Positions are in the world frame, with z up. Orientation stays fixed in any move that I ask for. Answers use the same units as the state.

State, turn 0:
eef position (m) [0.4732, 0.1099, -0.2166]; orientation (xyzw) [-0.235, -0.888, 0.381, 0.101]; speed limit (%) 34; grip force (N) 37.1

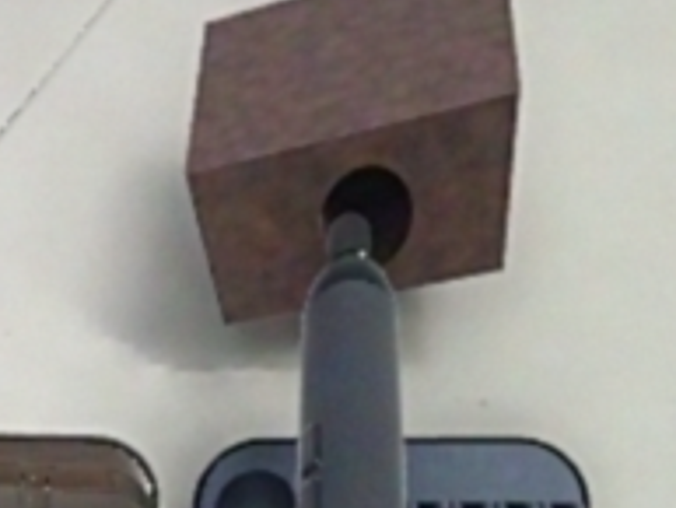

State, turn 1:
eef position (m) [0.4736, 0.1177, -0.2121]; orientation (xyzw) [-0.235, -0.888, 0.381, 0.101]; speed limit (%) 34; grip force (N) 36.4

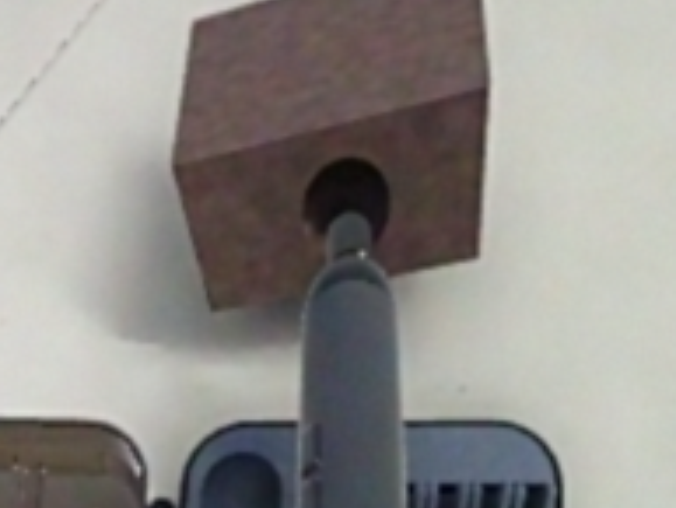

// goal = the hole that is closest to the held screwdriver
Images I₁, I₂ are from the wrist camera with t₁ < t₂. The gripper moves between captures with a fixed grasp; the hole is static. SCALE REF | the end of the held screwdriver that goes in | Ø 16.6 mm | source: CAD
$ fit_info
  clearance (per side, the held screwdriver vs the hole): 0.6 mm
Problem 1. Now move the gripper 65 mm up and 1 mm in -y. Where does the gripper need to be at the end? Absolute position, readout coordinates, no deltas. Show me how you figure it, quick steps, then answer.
Now at [0.4736, 0.1177, -0.2121]
Move by [0.0000, -0.0010, 0.0650]
x: 0.4736 + 0.0000 = 0.4736
y: 0.1177 - 0.0010 = 0.1167
z: -0.2121 + 0.0650 = -0.1471
Answer: [0.4736, 0.1167, -0.1471]
